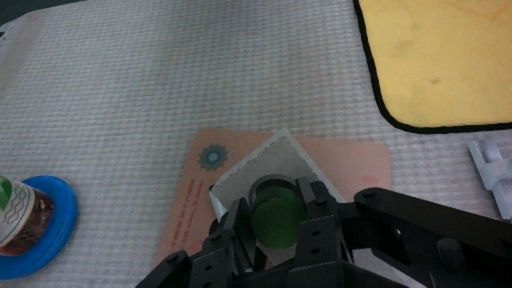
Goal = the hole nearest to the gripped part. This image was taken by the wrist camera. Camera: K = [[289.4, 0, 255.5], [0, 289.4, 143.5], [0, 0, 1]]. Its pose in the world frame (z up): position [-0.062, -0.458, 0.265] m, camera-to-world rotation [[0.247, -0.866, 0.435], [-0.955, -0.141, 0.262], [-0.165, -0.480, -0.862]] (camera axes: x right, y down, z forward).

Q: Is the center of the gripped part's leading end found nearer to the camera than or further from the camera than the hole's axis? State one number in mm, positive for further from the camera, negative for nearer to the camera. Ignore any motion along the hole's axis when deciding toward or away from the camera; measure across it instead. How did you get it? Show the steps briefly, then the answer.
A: Leading end at [277, 210], hole at [277, 202]
Gap along the axis ≈ 7.2 mm
Pushed straight in, it lands at [277, 204]
Its miss has a component of 2.6 px further from the camera
Scale that way ≈ 1.51 px/mm
Offset = 2.6 / 1.51 = 1.7 mm
=> 1.7

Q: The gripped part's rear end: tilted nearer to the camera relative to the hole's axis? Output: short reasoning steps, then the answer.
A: If it were straight, the gripped part would be seen about 27° from end-on
It's seen about 23° from end-on
Its rear end leans 27 - 23 = 4° nearer to the camera, so its leading end points further from the camera
=> yes

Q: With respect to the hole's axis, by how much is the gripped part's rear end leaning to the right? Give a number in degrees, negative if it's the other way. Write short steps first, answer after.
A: Leading end at [277, 210]
20 mm back along its center line: [278, 226]
If it were straight, that would be at [274, 227]
The difference has a component of 3.0 px to the right
At about 1.94 px/mm, that's 3.0 / 1.94 = 1.5 mm
Its rear end leans asin(1.5 / 20) = 4° that way, so its leading end points to the left
=> 4

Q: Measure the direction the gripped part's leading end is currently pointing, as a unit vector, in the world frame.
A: [0.60, 0.24, -0.77]

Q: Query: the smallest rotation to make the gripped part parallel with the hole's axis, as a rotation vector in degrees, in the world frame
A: [-3, -3, -3]

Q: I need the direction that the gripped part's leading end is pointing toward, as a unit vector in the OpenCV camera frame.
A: [0.05, -0.18, 0.98]

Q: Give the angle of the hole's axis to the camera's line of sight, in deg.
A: 25 deg
